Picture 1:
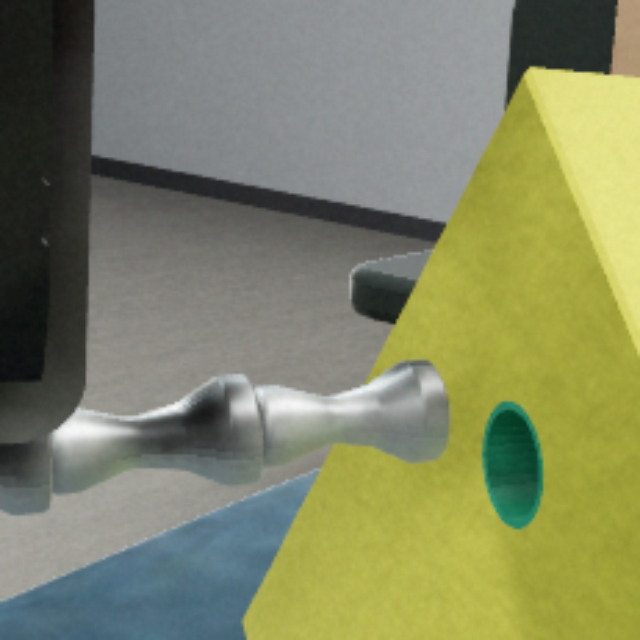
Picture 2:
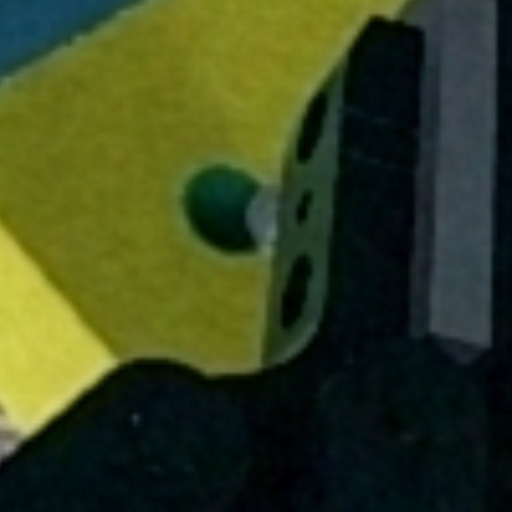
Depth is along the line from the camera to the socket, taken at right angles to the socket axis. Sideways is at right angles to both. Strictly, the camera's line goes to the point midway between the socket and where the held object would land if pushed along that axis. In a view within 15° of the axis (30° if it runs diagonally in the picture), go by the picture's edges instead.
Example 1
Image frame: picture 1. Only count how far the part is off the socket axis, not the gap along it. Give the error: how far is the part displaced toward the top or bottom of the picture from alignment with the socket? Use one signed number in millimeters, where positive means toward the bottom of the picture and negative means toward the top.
-6 mm

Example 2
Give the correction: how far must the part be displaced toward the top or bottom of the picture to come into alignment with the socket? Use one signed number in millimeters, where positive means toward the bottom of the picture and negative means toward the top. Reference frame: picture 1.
+6 mm

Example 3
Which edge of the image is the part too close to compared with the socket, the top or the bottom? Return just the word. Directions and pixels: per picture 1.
top

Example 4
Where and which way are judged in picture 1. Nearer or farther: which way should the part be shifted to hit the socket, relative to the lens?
Nearer

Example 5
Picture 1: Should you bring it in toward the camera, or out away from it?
In toward the camera
